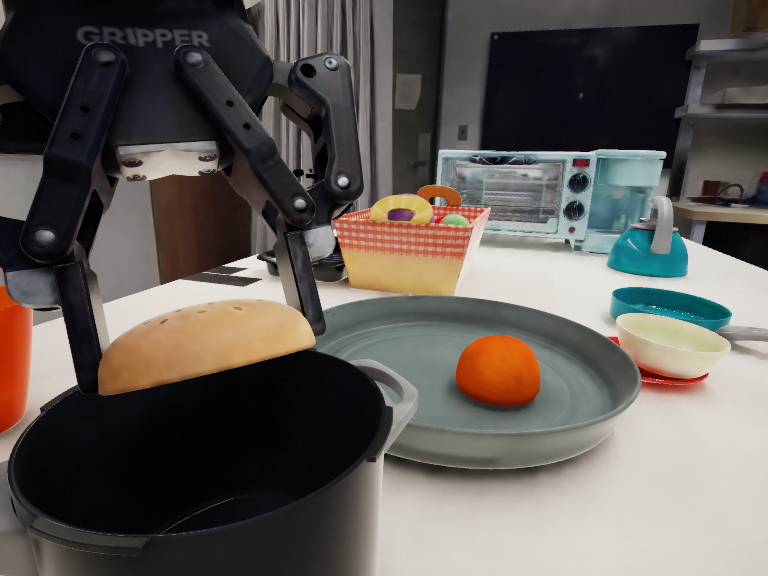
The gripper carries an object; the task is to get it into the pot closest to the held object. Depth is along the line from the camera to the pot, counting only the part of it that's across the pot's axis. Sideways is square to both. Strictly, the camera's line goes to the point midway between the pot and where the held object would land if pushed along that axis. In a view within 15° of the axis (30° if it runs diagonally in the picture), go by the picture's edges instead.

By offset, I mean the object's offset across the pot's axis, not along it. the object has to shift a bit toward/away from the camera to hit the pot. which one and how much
away, 1.1 mm
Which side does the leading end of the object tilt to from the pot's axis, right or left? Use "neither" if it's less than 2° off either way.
right
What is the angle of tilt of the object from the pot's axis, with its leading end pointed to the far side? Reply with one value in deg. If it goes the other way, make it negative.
-23
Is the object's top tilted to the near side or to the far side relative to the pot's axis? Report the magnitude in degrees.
23° to the far side
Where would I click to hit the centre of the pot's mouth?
[220, 408]
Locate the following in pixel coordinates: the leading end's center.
[217, 369]
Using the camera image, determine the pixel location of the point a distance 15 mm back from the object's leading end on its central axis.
[208, 325]
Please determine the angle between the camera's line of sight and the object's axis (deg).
89
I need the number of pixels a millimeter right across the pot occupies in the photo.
3.1
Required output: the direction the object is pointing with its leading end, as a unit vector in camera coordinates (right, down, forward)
[0.22, 0.97, -0.07]
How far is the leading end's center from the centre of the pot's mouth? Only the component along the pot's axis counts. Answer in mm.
15.1 mm
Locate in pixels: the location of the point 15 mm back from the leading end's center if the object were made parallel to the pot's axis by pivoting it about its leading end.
[214, 326]
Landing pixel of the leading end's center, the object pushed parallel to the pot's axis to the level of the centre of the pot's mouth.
[220, 410]
